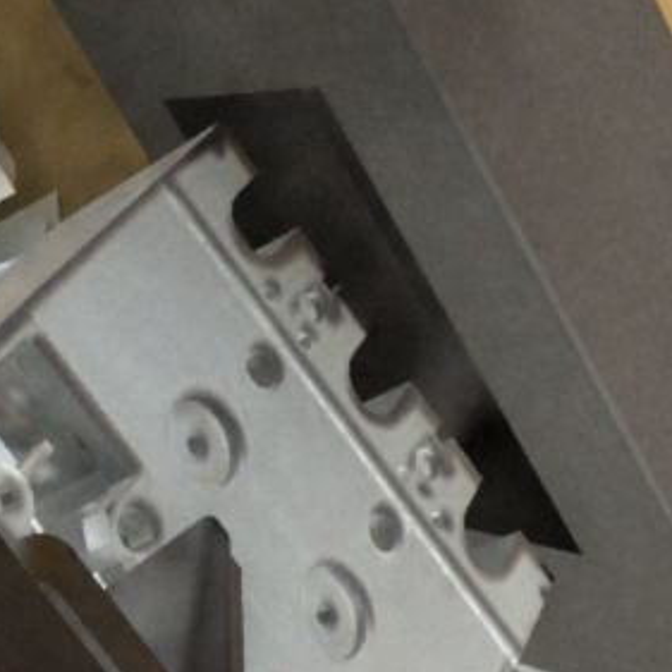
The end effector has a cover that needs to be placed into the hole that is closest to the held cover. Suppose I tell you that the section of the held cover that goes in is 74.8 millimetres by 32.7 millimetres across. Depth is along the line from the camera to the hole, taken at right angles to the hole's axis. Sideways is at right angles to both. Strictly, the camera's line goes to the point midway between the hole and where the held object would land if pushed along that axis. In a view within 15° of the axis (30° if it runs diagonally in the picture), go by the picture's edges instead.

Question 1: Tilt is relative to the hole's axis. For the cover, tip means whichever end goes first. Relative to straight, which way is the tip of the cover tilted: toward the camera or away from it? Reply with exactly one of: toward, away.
away
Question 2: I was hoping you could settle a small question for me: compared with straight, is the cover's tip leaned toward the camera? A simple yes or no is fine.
No
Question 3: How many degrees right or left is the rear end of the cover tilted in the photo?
5° right.
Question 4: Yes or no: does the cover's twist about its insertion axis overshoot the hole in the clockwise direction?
No
